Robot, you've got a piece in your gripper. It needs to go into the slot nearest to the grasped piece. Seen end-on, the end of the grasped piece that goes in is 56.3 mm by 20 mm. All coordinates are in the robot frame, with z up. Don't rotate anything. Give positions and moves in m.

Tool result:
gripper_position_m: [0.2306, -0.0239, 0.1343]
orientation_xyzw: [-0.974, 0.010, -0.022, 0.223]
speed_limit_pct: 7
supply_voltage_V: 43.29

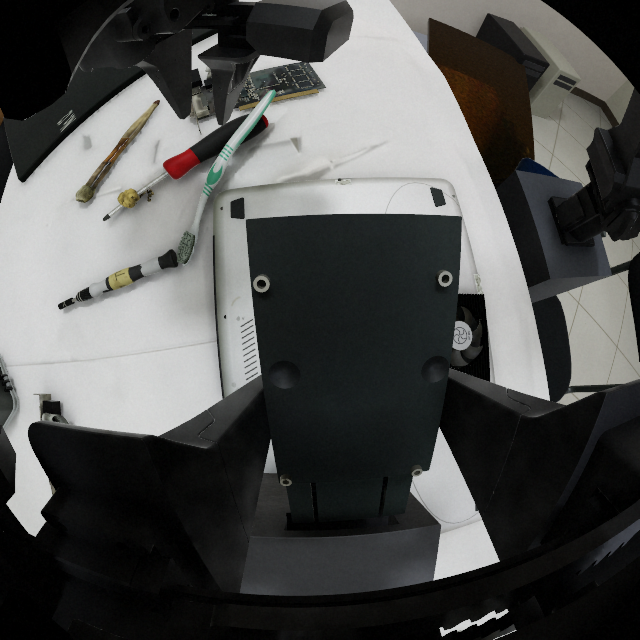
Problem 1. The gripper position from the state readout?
[0.2306, -0.0239, 0.1343]

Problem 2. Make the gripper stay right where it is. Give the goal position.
[0.2306, -0.0239, 0.1343]
